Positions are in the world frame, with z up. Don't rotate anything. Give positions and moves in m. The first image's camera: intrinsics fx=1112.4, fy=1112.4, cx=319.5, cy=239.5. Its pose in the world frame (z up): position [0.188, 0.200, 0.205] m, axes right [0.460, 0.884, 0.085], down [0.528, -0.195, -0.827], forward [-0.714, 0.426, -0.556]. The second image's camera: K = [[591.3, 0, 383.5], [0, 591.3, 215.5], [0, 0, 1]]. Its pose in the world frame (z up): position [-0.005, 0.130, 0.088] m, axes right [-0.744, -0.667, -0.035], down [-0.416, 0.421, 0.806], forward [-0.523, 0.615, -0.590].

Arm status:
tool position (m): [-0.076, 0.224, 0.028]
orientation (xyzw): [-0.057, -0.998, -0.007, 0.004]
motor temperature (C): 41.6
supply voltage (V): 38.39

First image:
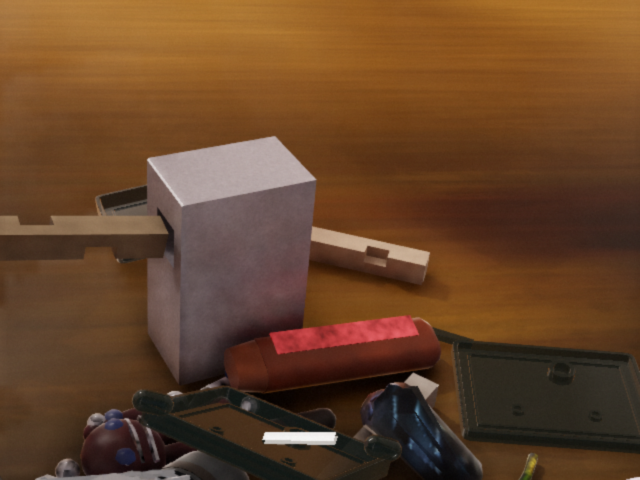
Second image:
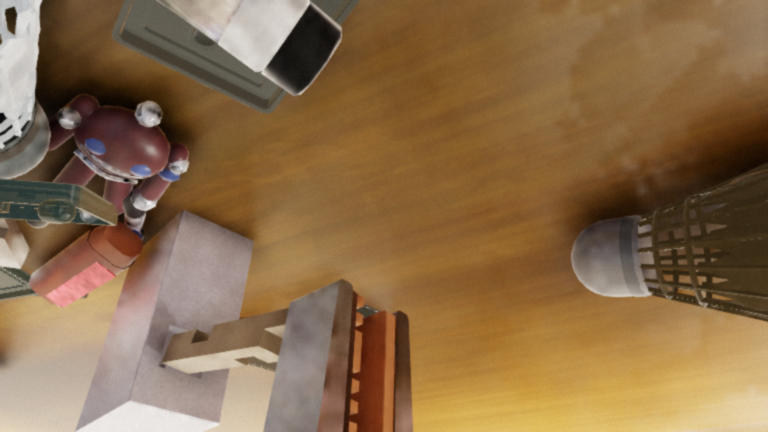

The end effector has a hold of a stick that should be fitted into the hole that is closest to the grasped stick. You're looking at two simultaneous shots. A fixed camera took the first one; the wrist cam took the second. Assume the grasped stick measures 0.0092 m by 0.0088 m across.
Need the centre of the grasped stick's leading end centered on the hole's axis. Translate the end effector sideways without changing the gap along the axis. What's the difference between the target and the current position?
[-0.002, 0.000, -0.002]
